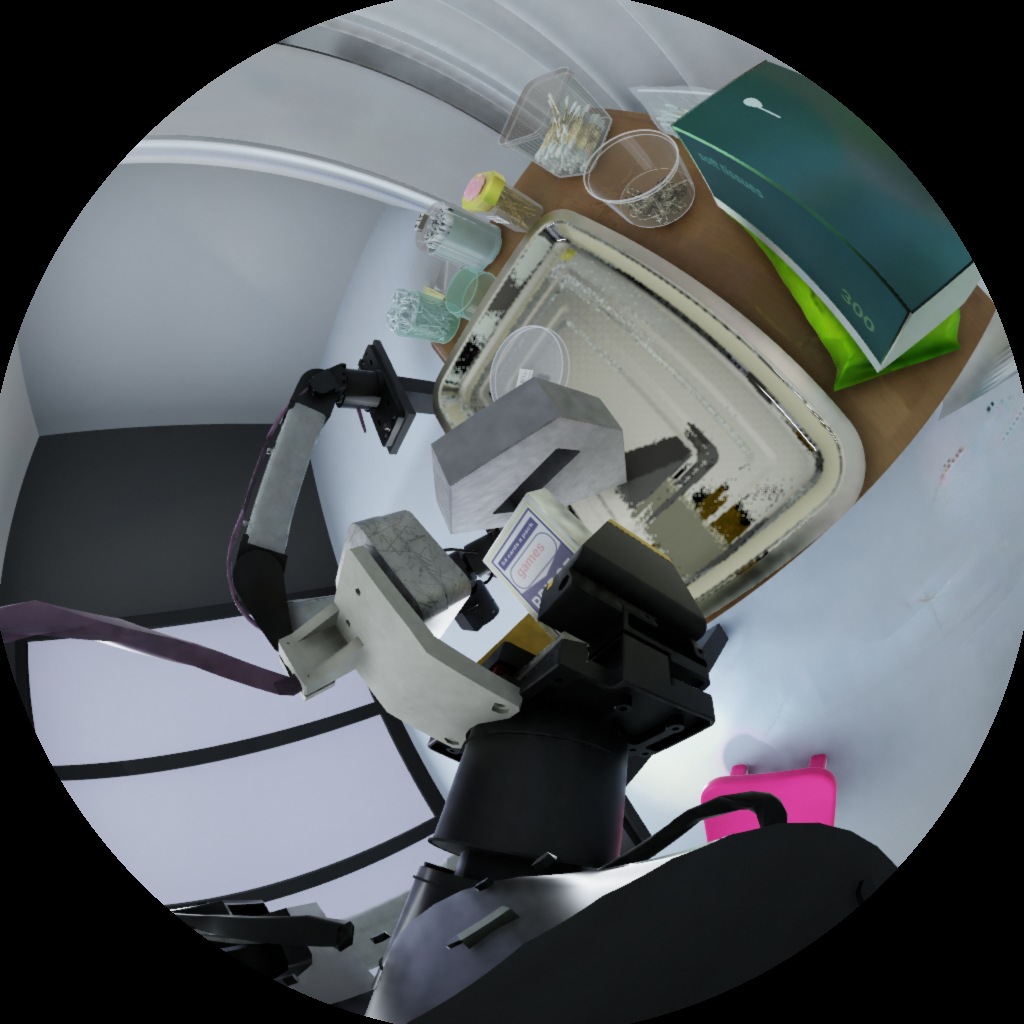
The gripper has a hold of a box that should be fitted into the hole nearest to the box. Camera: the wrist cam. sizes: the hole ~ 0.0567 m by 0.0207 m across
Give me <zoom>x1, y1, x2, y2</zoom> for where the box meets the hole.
<zoom>400, 440, 630, 670</zoom>
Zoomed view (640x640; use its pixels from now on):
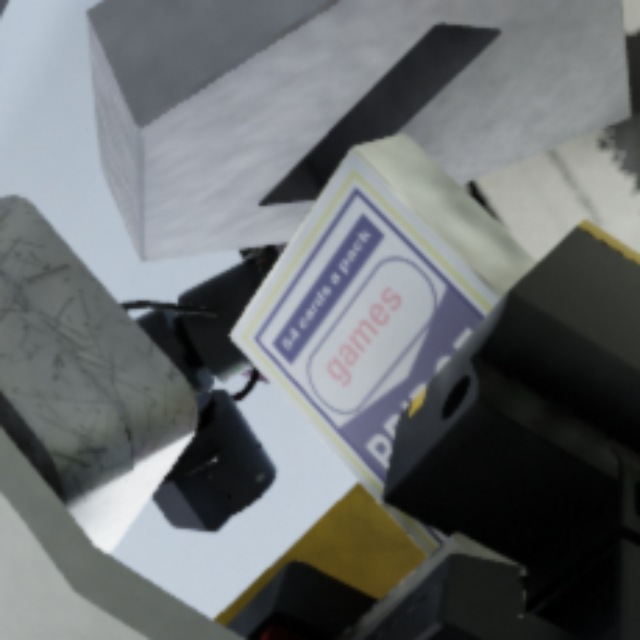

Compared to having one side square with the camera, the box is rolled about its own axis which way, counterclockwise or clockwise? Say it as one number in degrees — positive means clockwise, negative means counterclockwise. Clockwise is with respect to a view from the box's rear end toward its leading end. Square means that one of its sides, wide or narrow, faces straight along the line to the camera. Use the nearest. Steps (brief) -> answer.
Across its leading end, its midline runs from [253, 324] to [378, 136]
Square to the camera, that would run from [214, 329] to [408, 144]
So it's rolled about 36° counterclockwise
So: -36

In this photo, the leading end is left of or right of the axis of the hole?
left

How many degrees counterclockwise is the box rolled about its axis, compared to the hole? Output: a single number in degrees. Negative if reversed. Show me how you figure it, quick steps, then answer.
Across its leading end, its midline runs from [253, 324] to [378, 136]
Matched to the hole, that would run from [255, 323] to [376, 136]
So it's rolled about 1° clockwise
So: -1

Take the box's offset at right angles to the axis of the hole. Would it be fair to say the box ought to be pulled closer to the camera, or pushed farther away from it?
pulled

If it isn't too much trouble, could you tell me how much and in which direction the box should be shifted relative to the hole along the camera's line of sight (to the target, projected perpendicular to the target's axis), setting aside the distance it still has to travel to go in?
18.6 mm toward the camera

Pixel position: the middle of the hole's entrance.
[375, 121]

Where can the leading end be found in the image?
[311, 237]

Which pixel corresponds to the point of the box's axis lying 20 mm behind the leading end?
[377, 306]

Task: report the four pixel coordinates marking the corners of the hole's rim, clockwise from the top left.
[436, 22], [505, 29], [327, 199], [255, 206]

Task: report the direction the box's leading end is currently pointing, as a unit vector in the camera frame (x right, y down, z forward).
[-0.65, -0.68, 0.34]

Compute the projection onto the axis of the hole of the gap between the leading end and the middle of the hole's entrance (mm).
8.3

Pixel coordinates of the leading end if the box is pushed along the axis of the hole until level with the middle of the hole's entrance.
[294, 203]

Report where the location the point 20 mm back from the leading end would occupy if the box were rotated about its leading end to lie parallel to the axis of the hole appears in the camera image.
[355, 322]

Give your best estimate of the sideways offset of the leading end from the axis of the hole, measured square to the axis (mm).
28.6

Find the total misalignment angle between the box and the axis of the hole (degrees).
16
